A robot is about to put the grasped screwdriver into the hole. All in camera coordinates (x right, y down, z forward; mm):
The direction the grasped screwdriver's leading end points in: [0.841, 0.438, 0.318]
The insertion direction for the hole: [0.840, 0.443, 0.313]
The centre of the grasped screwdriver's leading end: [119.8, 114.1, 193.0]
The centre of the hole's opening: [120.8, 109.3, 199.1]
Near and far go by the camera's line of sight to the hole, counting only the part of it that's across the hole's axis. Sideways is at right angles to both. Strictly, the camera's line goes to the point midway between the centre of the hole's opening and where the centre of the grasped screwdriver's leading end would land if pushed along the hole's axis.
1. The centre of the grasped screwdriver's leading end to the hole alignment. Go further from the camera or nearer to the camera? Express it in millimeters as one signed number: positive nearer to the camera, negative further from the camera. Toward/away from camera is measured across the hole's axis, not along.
-5
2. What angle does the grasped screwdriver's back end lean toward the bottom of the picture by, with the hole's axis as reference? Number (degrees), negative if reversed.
0
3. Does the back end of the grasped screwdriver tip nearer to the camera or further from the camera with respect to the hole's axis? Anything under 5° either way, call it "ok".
ok
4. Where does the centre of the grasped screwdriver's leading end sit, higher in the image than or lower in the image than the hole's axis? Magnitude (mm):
6 mm lower
